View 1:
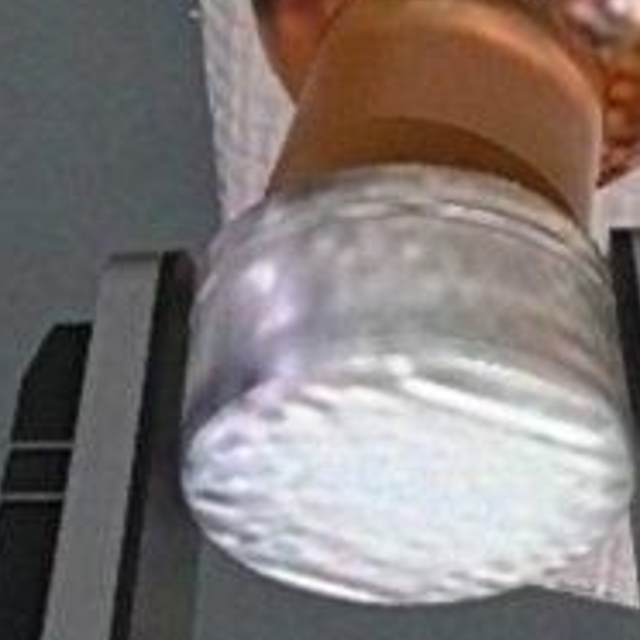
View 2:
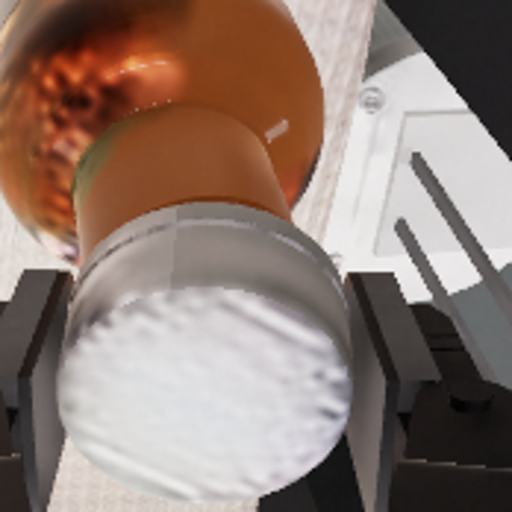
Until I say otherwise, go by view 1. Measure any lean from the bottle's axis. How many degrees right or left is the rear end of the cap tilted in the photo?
12.8° right.
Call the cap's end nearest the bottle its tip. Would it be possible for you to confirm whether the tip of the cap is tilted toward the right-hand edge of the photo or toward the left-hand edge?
It is tilted toward the left-hand edge.
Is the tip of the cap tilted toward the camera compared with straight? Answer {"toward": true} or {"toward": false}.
{"toward": true}
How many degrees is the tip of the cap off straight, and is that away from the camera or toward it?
2.5°, toward the camera
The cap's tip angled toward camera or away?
toward
